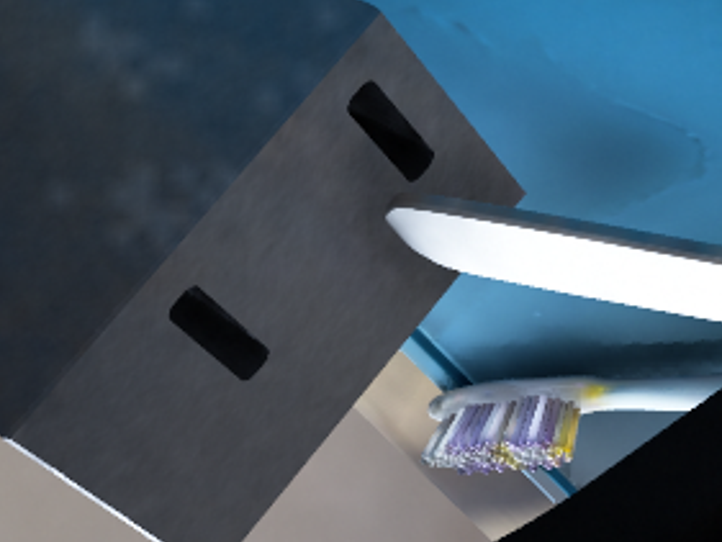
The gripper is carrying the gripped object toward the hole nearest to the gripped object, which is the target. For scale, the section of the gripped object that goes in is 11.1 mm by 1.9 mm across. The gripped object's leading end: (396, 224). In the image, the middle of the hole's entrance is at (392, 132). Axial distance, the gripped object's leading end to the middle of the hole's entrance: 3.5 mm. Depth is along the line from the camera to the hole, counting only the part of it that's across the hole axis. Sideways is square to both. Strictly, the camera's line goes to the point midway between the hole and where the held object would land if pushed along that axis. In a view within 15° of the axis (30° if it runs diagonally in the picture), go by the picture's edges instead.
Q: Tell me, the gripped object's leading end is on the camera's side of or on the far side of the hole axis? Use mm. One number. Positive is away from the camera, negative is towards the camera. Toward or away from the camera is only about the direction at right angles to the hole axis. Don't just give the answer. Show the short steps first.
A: Leading end at (396, 224), hole at (392, 132)
Gap along the axis ≈ 3.5 mm
Pushed straight in, it lands at (374, 212)
Its miss has a component of 23.9 px away from the camera
Scale that way ≈ 7.65 px/mm
Offset = 23.9 / 7.65 = 3.1 mm
So: 3.1
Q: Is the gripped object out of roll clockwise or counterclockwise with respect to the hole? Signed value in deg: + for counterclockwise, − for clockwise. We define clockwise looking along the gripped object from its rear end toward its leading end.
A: -4
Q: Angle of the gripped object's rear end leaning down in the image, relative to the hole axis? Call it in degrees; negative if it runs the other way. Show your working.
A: Leading end at (396, 224)
30 mm back along its center line: (640, 269)
If it were straight, that would be at (608, 347)
The difference has a component of 83.8 px up in the image
At about 11.61 px/mm, that's 83.8 / 11.61 = 7.2 mm
Its rear end leans asin(7.2 / 30) = 14° that way, so its leading end points down in the image
So: -14
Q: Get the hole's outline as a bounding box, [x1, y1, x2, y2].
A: [347, 81, 434, 181]
